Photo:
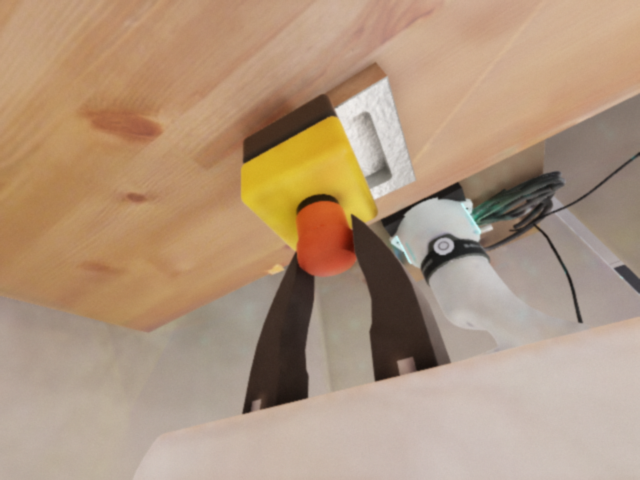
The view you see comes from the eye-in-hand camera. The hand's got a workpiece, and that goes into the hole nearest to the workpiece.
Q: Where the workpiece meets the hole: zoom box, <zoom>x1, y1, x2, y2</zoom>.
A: <zoom>90, 0, 450, 360</zoom>
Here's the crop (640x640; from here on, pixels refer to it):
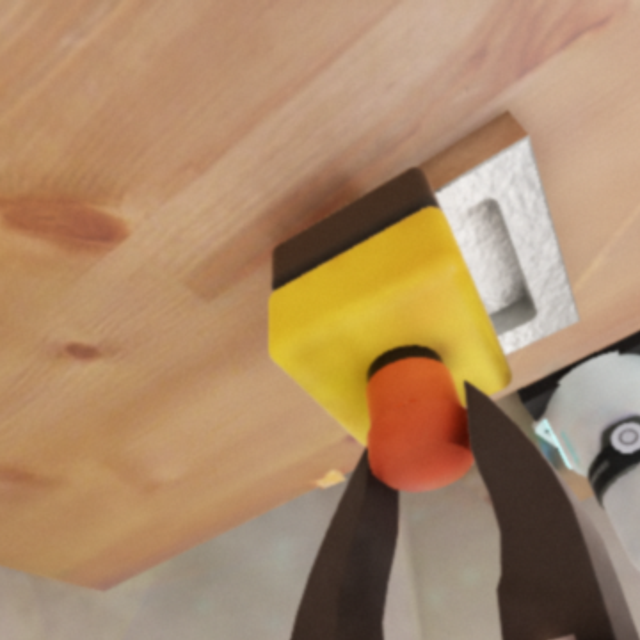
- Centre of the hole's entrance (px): (448, 299)
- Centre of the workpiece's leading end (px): (380, 269)
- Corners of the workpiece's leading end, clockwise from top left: (268, 247), (418, 160), (476, 288), (354, 346)
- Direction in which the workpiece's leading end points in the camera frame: [-0.16, -0.81, 0.57]
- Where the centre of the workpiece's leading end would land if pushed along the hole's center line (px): (379, 261)
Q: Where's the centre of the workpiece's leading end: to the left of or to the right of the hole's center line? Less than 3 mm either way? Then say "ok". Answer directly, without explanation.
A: Left
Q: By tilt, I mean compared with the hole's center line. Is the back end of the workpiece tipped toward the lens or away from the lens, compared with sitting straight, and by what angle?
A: Away from the lens, 5°
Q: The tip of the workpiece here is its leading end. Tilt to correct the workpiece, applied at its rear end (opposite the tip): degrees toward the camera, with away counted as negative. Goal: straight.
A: 5°
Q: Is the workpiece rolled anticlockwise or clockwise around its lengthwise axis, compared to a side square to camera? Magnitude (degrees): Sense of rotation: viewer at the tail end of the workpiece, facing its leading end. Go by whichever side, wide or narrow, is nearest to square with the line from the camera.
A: 19° anticlockwise
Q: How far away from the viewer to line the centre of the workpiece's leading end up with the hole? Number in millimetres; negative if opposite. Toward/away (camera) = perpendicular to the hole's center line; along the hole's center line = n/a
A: 31.5
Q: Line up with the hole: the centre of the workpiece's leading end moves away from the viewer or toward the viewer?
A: Away
